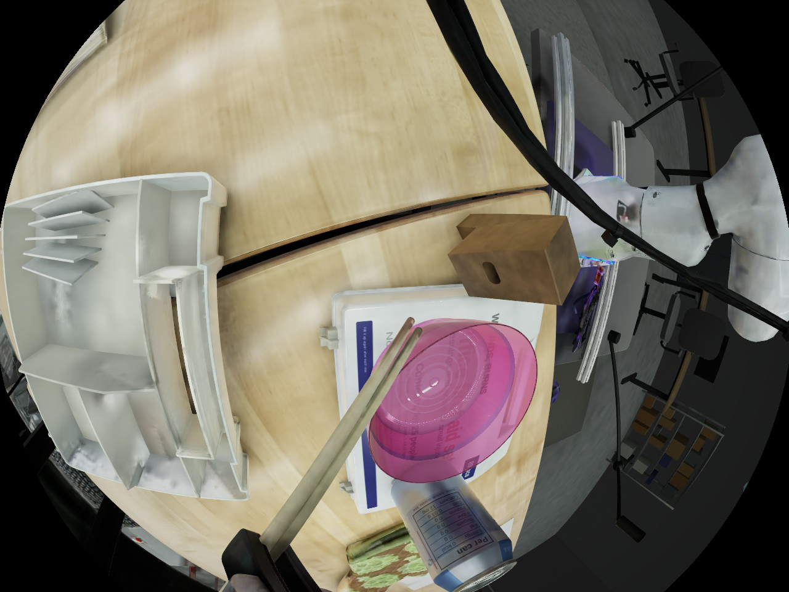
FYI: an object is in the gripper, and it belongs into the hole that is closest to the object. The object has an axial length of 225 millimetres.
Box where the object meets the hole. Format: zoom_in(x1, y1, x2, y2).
zoom_in(300, 180, 530, 410)
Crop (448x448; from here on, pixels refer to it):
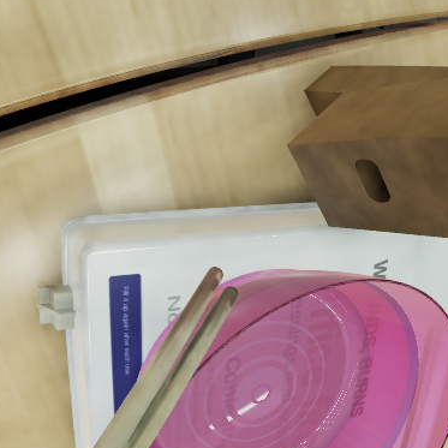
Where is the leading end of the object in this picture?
(225, 279)
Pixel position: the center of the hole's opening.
(372, 181)
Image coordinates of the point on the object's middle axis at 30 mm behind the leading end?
(162, 383)
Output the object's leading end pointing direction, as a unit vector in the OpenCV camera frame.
[0.49, -0.69, 0.54]
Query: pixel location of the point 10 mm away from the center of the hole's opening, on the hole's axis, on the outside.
(354, 202)
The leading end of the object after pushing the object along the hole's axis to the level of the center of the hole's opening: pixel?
(347, 155)
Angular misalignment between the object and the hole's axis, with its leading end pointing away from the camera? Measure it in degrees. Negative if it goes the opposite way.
10
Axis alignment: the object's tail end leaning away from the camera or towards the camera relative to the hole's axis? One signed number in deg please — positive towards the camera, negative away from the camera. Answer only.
10
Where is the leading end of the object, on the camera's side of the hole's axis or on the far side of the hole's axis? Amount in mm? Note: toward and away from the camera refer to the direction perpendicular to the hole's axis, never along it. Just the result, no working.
camera's side, 0.7 mm
